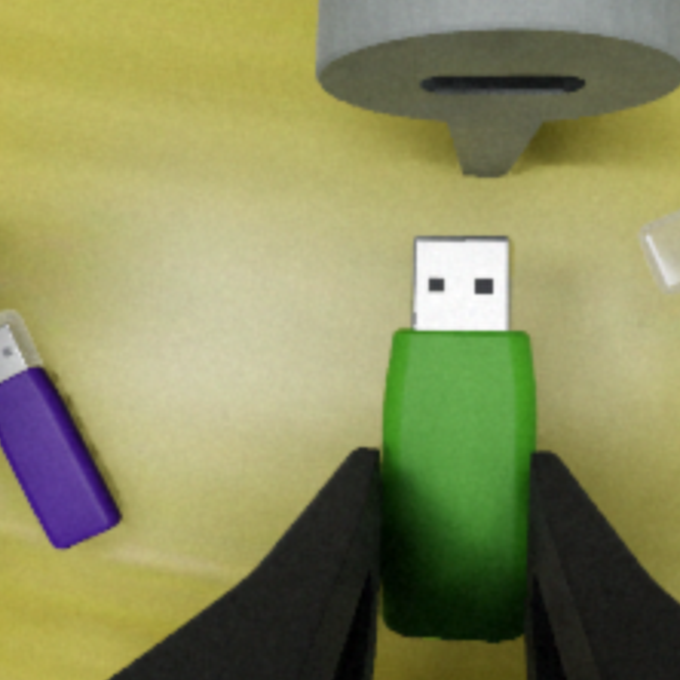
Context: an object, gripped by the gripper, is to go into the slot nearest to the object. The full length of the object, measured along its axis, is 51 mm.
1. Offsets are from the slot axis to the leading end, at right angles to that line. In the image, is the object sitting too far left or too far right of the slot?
Left
